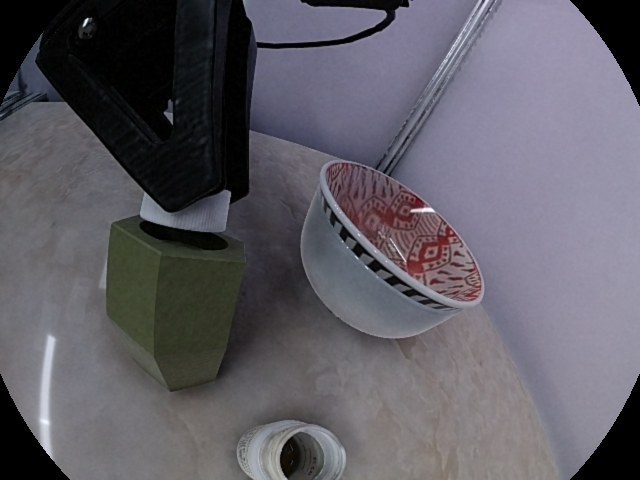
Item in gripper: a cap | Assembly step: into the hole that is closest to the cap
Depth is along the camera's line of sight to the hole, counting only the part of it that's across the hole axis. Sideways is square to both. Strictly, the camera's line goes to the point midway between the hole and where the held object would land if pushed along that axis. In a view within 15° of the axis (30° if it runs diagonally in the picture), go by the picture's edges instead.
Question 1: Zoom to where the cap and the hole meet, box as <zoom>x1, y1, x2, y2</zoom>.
<zoom>90, 160, 250, 320</zoom>
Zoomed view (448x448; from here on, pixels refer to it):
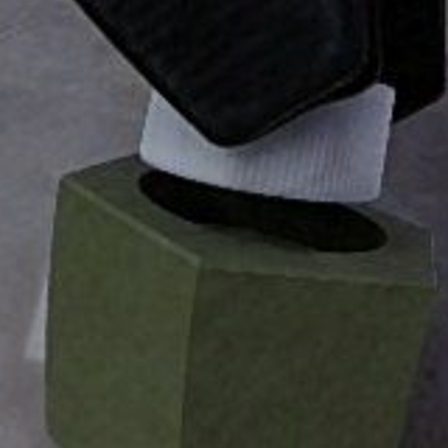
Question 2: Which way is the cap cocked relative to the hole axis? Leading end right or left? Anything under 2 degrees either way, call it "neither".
right
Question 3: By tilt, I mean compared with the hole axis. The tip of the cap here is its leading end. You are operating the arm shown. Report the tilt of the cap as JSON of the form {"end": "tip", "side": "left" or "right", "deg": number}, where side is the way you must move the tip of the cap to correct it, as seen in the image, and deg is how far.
{"end": "tip", "side": "left", "deg": 3.6}
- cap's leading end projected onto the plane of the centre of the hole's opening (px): [251, 207]
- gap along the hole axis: 3.6 mm
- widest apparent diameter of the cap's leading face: 243 px
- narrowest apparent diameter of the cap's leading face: 35 px
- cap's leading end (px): [259, 173]
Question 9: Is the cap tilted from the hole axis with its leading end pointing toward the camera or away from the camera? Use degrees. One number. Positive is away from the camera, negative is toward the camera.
-3.1
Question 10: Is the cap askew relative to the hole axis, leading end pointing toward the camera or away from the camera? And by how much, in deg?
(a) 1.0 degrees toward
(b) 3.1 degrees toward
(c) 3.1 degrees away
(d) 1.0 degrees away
b
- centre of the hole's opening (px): [263, 205]
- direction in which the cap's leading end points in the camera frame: [-0.23, 0.97, 0.09]
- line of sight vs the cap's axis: 82.5 degrees
